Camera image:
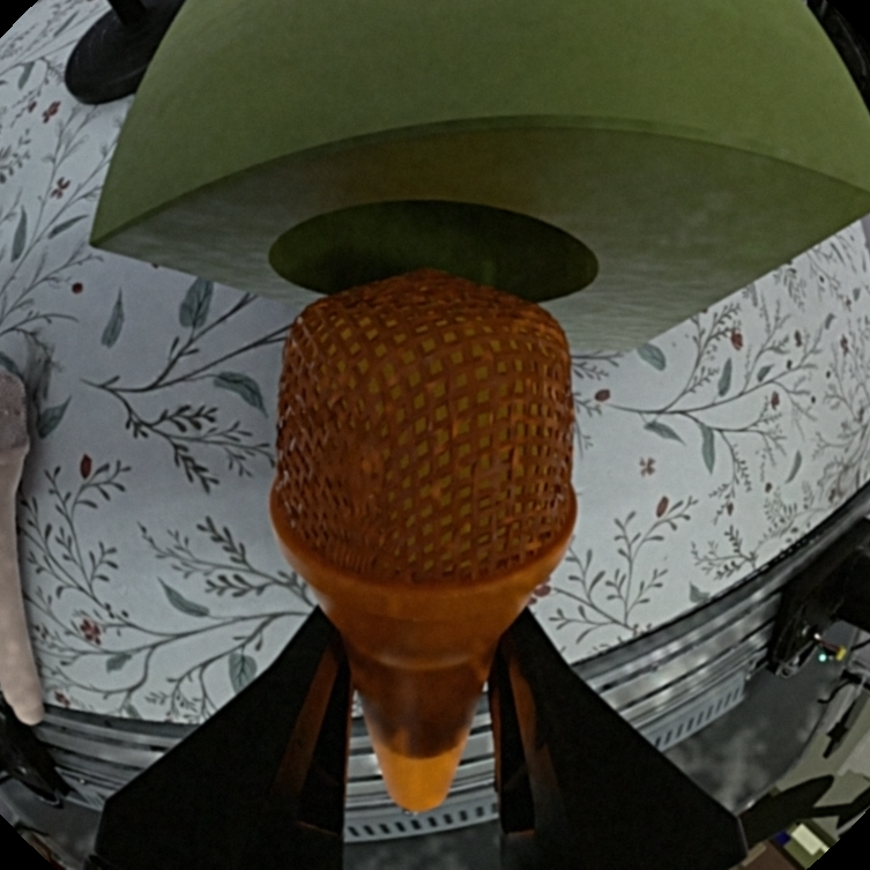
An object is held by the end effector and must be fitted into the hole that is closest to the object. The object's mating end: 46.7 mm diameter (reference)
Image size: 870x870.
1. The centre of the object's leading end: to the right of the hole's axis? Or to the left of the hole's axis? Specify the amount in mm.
0.6 mm left
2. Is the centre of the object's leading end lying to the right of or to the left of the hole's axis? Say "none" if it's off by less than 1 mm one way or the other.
none
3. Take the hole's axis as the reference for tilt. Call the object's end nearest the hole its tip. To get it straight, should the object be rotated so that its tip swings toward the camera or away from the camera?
Away from the camera
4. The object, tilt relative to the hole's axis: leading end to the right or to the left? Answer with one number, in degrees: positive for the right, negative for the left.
-1
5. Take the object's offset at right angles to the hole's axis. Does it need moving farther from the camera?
Yes.
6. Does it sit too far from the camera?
No.
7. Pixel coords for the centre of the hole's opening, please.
(433, 274)
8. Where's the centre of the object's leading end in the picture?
(429, 267)
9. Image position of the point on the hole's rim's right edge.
(586, 287)
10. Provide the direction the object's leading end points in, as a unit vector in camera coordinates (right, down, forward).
[0.03, -0.91, -0.42]
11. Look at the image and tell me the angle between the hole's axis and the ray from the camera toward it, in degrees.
73
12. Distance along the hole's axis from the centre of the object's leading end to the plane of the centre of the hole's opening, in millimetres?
1.7 mm
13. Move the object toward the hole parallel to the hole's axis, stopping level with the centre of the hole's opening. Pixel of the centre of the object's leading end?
(429, 255)
